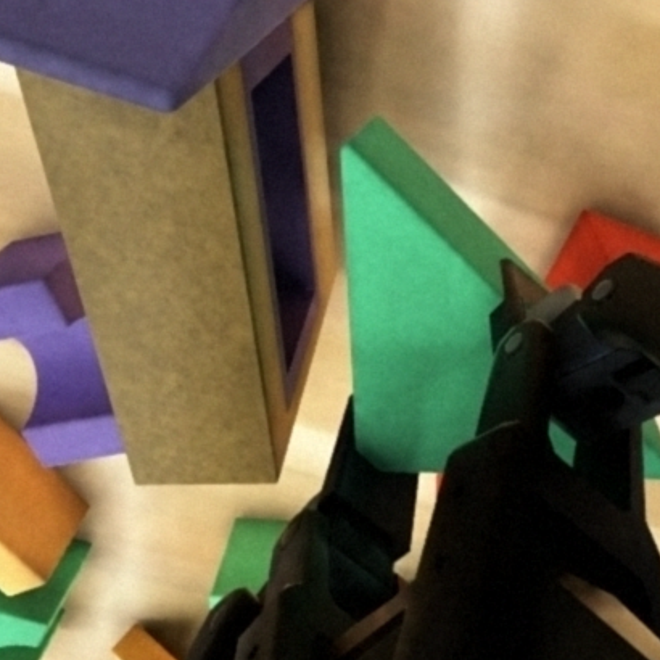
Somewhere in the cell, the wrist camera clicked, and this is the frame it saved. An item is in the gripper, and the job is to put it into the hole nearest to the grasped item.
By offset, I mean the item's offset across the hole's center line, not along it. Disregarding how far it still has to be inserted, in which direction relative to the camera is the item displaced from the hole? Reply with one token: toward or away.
toward
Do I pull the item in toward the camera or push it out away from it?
Push it out away from the camera, 18.6 mm.
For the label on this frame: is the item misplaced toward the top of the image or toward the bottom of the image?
Bottom
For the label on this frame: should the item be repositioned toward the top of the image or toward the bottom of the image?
Top
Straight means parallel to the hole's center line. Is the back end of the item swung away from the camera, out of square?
No
